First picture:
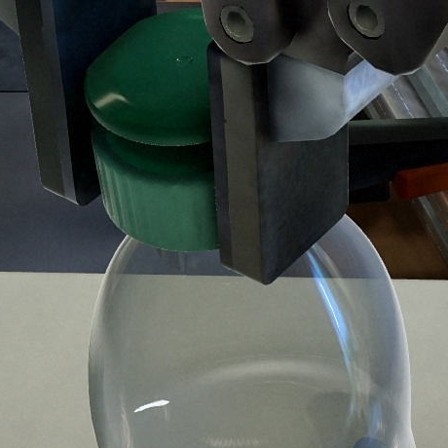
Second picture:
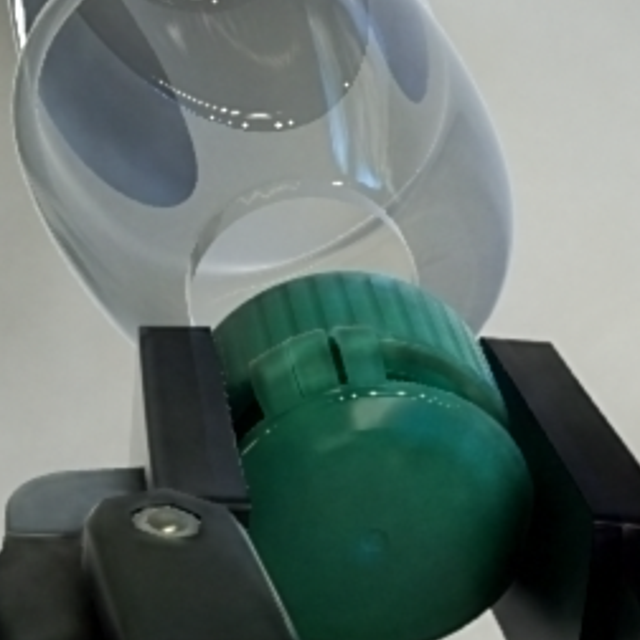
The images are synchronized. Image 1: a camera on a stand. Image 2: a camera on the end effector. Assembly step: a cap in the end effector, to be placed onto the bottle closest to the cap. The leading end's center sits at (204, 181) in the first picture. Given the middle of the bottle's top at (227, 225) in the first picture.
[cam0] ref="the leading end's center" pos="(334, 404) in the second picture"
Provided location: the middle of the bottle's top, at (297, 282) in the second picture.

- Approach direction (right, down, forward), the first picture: [0.13, 0.73, 0.67]
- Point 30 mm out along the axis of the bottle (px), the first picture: (204, 69)
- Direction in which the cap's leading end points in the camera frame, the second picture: [0.02, -0.42, 0.91]
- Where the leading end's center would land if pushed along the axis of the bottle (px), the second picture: (312, 332)

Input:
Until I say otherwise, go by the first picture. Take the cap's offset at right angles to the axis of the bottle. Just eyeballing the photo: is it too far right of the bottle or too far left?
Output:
It's too far left.

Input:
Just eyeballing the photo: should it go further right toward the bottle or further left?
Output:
It should go further right.
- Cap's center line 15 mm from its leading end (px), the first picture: (190, 101)
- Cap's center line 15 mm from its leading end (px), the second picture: (360, 493)
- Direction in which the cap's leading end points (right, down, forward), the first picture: [0.14, 0.73, 0.67]
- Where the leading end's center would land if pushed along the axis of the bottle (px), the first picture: (215, 254)

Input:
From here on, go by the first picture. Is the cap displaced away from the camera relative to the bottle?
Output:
No

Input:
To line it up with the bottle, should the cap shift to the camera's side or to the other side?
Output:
the other side
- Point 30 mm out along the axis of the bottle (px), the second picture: (345, 438)

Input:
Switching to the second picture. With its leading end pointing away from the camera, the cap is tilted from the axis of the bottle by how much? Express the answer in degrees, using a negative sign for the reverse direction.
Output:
-0.5

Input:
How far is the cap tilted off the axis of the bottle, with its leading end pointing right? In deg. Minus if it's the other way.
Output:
0.3
